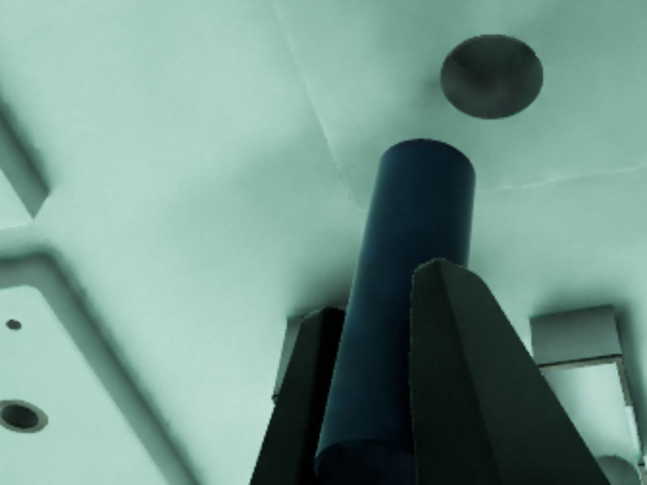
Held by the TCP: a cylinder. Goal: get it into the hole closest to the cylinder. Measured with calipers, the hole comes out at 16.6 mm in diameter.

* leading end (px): x=426, y=173
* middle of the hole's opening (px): x=491, y=78
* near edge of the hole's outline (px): x=492, y=34
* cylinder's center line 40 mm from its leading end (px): x=391, y=407
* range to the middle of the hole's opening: 14.7 cm
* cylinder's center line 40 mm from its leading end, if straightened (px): x=417, y=392
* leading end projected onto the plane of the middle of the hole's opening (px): x=428, y=124
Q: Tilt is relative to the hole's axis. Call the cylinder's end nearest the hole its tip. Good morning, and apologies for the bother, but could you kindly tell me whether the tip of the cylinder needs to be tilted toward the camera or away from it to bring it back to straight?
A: Away
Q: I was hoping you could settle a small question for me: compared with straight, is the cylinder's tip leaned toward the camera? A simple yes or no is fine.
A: Yes
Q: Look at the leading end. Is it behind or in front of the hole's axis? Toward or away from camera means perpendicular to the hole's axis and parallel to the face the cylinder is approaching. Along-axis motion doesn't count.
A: behind
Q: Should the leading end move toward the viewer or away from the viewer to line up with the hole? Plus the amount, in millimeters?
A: toward, 9.5 mm
